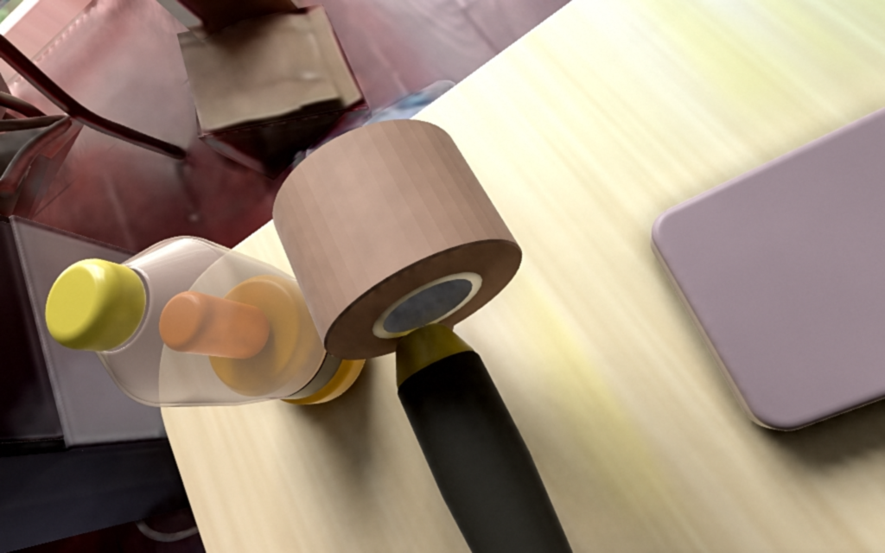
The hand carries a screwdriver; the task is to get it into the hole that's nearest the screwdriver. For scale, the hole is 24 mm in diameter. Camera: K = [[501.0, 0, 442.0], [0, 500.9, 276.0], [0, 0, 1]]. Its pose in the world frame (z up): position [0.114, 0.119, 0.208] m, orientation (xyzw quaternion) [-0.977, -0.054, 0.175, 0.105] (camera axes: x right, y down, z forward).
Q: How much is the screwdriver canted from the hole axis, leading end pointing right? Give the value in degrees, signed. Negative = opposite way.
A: 1
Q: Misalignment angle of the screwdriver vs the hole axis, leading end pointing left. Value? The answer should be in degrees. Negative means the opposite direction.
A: -1
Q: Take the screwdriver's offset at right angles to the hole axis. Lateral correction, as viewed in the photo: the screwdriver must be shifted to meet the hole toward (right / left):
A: Right
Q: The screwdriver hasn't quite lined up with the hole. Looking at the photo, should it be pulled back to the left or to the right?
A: It should be pulled back to the right.
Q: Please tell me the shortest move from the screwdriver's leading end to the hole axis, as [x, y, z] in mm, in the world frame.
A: [6.6, 4.9, 10.5]
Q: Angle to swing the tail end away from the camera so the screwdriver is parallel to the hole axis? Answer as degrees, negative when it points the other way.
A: 0
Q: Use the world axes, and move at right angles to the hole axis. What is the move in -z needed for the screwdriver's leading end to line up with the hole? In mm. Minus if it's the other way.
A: -10
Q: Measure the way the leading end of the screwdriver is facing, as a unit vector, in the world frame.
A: [-0.59, 0.81, -0.01]
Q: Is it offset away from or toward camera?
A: Away
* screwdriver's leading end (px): (418, 331)
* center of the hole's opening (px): (428, 307)
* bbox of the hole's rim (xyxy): [382, 279, 472, 332]
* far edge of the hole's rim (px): (434, 320)
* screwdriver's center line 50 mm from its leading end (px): (508, 520)
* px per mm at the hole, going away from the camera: 1.3
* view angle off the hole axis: 71°
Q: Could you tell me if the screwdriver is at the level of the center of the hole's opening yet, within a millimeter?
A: yes
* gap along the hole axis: 1 mm
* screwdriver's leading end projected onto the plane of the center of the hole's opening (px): (417, 329)
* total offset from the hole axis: 13 mm
